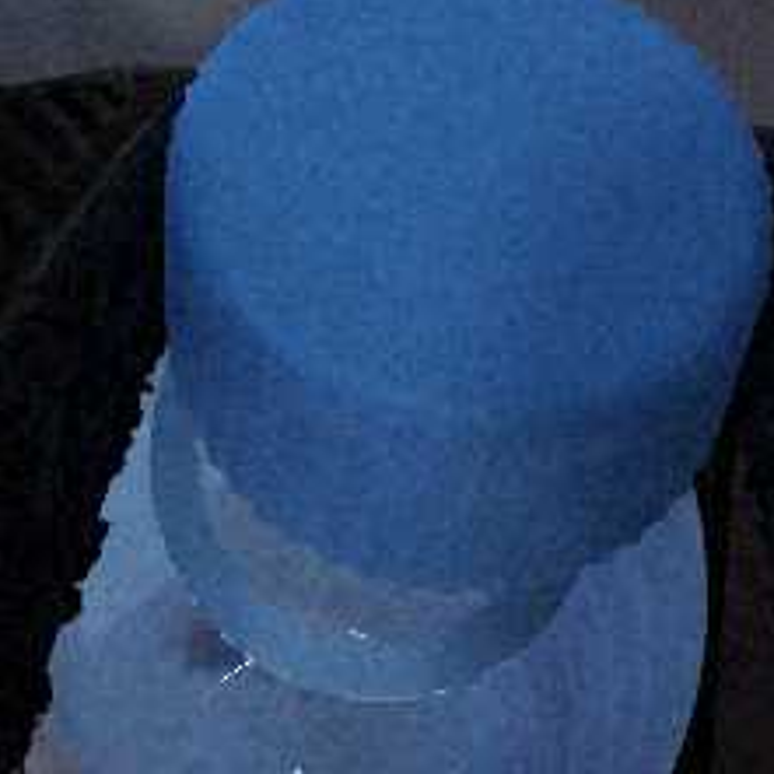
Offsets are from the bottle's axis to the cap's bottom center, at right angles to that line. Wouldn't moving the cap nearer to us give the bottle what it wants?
No
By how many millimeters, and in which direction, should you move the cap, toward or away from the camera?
3.1 mm away from the camera
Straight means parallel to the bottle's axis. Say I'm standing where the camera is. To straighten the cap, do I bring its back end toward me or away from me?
Toward
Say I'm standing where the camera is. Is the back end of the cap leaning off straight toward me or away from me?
Away
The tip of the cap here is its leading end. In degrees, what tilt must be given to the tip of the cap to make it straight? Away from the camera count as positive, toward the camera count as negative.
+14°
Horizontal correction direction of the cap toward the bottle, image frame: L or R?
L
